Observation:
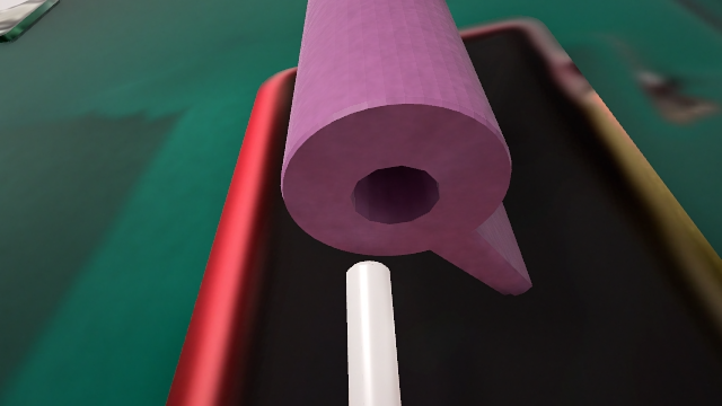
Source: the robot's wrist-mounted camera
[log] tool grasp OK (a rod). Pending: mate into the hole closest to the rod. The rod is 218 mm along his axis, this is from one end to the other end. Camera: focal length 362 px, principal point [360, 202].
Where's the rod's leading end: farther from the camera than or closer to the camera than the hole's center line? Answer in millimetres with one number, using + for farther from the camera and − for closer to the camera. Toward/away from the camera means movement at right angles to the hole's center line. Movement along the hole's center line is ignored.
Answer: +7

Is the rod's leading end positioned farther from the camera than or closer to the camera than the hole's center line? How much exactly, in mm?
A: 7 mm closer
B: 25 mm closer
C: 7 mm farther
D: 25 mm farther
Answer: C

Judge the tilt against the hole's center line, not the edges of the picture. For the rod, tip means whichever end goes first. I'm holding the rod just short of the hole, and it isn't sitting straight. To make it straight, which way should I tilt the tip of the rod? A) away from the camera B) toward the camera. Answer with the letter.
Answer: A

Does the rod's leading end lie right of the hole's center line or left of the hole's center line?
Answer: left

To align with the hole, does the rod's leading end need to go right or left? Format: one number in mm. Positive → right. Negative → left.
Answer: +3

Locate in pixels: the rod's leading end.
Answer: [367, 266]

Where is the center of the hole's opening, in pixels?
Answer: [395, 197]

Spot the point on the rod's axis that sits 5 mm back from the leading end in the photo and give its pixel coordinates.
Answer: [370, 313]

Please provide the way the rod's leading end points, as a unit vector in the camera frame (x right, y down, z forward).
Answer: [-0.04, -0.86, 0.50]

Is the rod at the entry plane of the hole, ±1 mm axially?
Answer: no

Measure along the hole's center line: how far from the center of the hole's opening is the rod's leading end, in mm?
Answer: 3 mm

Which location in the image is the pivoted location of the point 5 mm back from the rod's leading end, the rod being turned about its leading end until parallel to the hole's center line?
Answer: [369, 310]

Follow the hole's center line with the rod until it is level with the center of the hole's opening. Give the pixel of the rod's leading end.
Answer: [366, 241]
